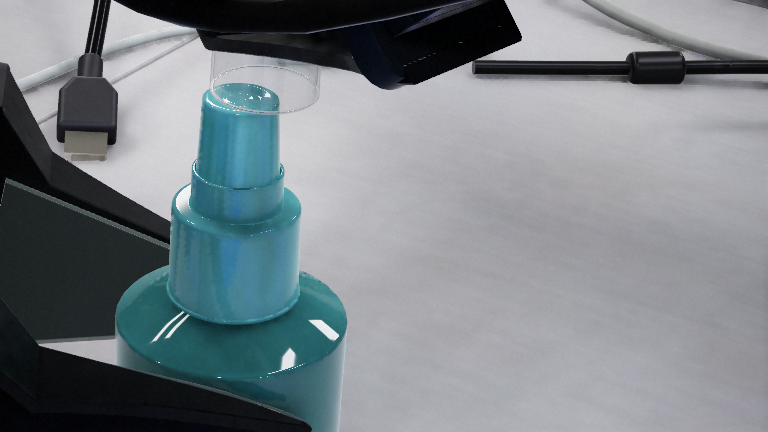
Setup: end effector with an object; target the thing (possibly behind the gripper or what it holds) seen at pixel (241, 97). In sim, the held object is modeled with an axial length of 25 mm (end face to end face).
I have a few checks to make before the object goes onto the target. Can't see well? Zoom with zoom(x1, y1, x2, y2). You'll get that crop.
zoom(130, 0, 360, 230)
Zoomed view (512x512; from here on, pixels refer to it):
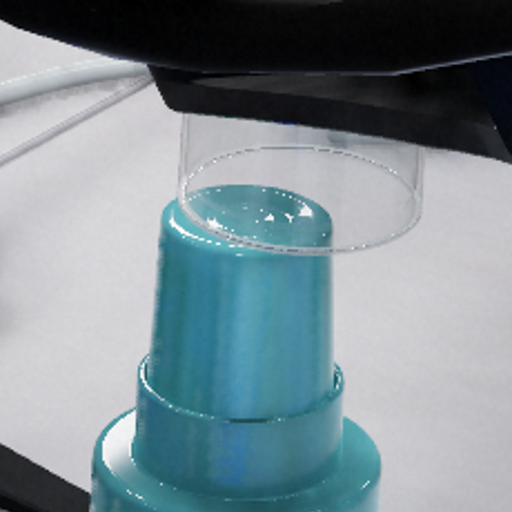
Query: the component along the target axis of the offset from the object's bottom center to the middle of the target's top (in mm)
2
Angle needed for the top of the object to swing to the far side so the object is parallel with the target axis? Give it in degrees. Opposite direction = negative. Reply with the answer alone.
1
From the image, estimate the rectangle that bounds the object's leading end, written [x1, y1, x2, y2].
[177, 148, 422, 255]
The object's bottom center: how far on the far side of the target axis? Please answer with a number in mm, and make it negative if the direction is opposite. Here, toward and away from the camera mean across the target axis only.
0
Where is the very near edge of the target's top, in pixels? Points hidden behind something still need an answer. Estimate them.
(245, 253)
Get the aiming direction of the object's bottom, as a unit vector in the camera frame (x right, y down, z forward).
[-0.09, 0.86, 0.50]
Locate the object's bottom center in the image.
(300, 200)
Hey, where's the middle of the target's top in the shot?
(247, 216)
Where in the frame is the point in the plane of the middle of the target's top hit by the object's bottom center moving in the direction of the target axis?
(299, 217)
